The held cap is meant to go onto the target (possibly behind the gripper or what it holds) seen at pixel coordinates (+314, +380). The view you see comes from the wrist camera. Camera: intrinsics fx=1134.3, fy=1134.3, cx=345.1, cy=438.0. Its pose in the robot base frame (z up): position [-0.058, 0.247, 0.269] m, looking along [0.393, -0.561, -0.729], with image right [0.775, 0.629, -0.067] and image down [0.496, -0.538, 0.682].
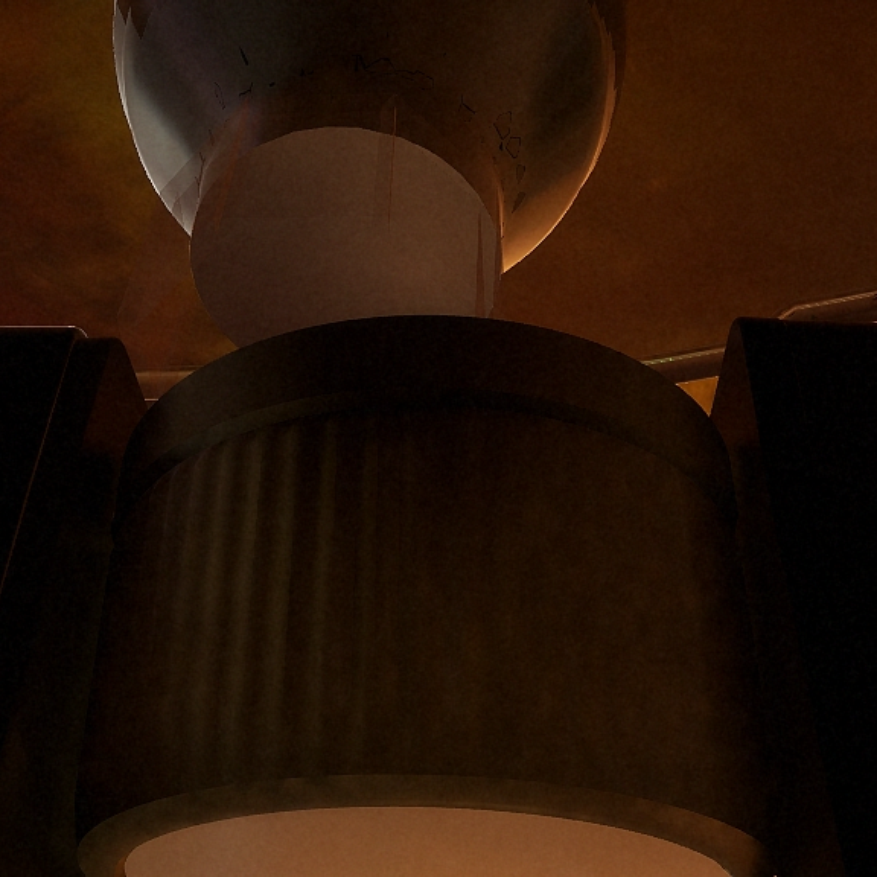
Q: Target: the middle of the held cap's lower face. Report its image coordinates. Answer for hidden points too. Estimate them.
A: (420, 513)
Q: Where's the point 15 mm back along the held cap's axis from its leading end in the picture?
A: (419, 784)
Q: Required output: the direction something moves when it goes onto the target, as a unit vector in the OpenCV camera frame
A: [0.07, -0.68, 0.73]
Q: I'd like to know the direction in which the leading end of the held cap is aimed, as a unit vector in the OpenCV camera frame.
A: [0.04, -0.82, 0.56]
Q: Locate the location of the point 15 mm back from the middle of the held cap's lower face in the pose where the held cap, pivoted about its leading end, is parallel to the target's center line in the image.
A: (414, 754)
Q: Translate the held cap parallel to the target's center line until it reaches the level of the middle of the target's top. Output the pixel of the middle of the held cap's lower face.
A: (425, 323)
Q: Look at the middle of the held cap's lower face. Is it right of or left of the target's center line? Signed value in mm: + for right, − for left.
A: 7.2
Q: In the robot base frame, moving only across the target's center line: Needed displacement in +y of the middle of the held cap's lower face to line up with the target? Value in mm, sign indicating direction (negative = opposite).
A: -9.0
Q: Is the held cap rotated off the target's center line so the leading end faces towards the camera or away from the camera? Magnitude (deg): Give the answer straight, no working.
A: Towards, 12.5°
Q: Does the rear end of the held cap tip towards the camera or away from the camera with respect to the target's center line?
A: Away
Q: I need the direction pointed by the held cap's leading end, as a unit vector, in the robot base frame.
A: [-0.16, 0.15, -0.98]
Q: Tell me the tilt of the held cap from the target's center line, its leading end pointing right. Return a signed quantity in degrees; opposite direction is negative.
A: -2.1
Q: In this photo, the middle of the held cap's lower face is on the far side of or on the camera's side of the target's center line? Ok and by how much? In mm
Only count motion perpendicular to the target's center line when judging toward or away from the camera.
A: Camera's side, 5.8 mm
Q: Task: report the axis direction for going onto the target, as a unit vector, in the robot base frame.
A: [0.00, 0.00, -1.00]
